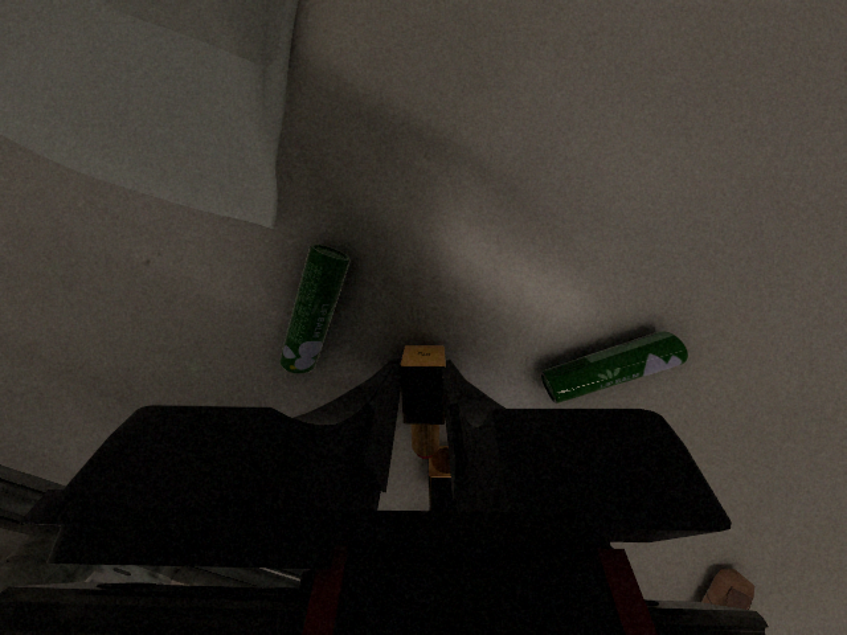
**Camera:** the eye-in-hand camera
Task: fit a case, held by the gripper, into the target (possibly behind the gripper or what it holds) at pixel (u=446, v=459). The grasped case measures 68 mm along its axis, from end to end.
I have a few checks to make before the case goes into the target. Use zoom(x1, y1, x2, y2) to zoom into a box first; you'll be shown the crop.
zoom(350, 360, 500, 510)
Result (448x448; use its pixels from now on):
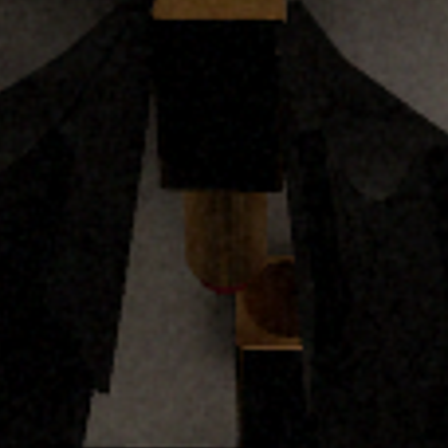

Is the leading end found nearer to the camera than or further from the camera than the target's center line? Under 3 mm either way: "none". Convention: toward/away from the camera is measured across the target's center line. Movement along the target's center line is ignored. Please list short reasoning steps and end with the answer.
Leading end at (226, 270), target at (288, 297)
Gap along the axis ≈ 9.8 mm
Pushed straight in, it lands at (227, 305)
Its miss has a component of 9.1 px nearer to the camera
Scale that way ≈ 4.01 px/mm
Offset = 9.1 / 4.01 = 2.3 mm
So: none

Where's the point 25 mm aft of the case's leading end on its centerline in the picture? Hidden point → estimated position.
(224, 175)

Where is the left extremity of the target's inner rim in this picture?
(243, 296)

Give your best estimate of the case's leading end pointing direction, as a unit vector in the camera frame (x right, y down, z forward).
[0.02, 0.94, 0.35]

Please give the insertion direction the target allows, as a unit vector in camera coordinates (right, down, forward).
[0.02, 0.94, 0.34]

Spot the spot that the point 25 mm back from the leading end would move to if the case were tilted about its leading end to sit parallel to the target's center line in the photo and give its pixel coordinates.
(223, 174)

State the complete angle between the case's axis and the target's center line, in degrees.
1
